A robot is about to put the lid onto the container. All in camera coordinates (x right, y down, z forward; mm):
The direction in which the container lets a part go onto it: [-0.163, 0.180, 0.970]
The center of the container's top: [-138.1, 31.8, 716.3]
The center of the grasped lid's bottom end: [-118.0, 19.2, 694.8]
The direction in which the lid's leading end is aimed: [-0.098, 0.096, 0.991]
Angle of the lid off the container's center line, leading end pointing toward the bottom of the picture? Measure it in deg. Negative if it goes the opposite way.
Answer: -5
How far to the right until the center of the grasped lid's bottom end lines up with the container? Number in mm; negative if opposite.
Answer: -16.0
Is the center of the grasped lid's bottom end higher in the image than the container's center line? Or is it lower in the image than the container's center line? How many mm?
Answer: Higher, 8.5 mm
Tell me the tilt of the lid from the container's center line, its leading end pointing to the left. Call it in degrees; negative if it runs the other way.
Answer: -4
